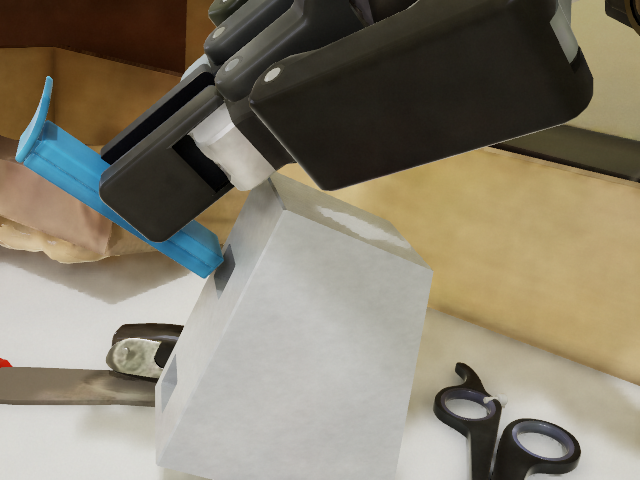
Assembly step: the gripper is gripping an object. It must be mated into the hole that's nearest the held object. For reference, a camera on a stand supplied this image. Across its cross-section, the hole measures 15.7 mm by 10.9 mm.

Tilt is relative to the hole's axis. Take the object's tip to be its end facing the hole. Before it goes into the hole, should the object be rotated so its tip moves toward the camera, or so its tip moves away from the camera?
It should be rotated so its tip moves toward the camera.
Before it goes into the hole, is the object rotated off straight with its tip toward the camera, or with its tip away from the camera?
It's rotated with its tip away from the camera.
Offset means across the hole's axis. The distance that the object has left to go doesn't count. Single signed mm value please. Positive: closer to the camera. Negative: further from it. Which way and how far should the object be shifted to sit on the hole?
6.7
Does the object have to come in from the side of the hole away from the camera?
Yes
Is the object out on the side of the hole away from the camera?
Yes
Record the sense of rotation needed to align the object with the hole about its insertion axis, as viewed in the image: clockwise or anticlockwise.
anticlockwise
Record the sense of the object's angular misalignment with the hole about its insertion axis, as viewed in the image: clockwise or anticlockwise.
clockwise
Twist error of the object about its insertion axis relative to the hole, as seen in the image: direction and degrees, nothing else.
clockwise 6°
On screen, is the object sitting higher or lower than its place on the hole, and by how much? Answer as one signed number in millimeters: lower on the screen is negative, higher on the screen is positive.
+2.2 mm
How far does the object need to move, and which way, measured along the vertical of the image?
2.2 mm toward the bottom
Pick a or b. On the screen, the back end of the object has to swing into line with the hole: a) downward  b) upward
a
